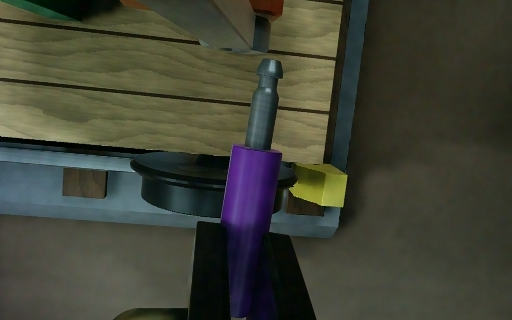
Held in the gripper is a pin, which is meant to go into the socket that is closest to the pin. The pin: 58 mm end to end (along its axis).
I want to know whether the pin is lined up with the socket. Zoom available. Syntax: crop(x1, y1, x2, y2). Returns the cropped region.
crop(190, 0, 390, 200)
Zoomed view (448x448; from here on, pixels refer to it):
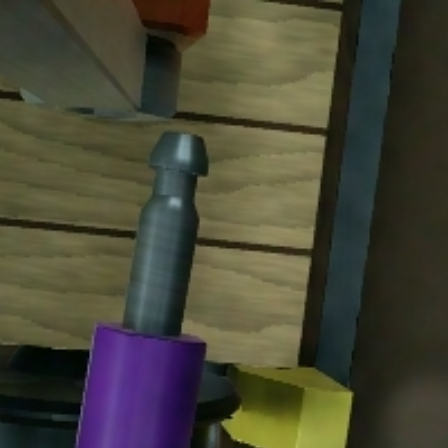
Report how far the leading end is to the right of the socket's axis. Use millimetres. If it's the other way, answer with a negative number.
8.5
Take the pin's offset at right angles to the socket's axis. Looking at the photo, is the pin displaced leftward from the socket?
No
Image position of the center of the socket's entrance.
(97, 111)
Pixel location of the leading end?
(183, 134)
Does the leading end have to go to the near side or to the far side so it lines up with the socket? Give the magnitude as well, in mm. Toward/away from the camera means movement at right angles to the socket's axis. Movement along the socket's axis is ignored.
Hard to tell from this view: somewhere between 6.0 mm to the near side and 6.0 mm to the far side. A closer look or another angle would help.
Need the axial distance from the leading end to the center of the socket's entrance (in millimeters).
1.2 mm
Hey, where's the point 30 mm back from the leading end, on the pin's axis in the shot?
(134, 430)
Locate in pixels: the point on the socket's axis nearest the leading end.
(96, 124)
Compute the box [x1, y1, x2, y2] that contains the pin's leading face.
[157, 129, 209, 139]
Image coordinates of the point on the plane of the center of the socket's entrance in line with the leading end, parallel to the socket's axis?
(184, 122)
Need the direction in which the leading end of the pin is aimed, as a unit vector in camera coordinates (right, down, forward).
[0.16, -0.98, -0.11]
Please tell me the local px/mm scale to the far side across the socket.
0.8
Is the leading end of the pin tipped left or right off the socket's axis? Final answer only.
right
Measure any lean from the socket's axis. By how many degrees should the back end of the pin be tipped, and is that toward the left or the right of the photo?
3.4°, toward the right.
